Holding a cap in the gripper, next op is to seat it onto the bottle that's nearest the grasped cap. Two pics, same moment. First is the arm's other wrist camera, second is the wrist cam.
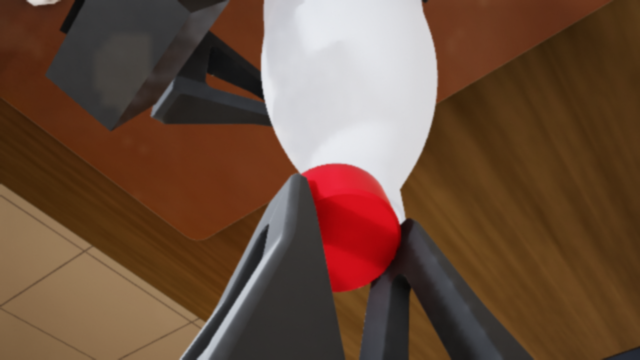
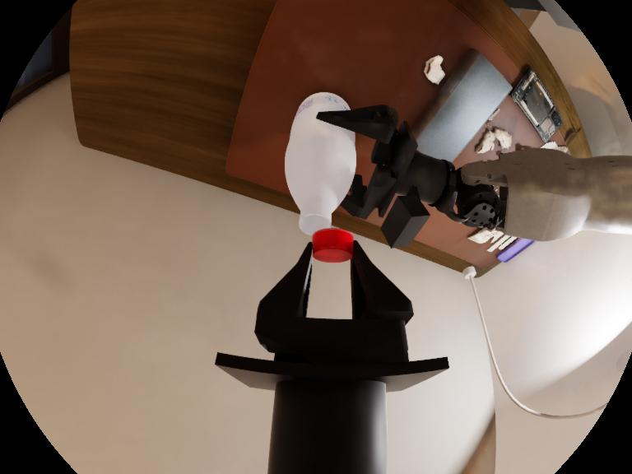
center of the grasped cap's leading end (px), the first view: (332, 214)
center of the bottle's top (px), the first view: (364, 224)
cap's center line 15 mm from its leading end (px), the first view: (341, 244)
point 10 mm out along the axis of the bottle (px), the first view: (366, 249)
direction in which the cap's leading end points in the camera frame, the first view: [-0.14, -0.44, 0.89]
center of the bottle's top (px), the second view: (314, 225)
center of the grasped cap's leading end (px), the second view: (332, 237)
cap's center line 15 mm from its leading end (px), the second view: (332, 256)
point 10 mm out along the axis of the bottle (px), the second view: (314, 235)
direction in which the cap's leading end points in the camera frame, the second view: [0.05, -0.91, 0.42]
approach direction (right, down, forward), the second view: [0.06, -0.77, 0.64]
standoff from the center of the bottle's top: 7.1 mm
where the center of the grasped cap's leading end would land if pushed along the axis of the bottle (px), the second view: (333, 230)
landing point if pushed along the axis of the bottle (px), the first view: (331, 197)
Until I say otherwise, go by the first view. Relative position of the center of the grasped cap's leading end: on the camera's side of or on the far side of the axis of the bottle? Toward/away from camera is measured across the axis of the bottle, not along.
camera's side
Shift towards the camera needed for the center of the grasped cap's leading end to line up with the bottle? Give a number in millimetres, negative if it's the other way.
-11.7
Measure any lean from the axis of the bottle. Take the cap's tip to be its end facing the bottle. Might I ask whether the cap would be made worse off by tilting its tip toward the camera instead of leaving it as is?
No
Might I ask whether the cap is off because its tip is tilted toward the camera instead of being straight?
No
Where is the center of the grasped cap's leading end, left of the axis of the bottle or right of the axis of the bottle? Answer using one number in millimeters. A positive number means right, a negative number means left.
-8.8
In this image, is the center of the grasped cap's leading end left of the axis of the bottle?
yes
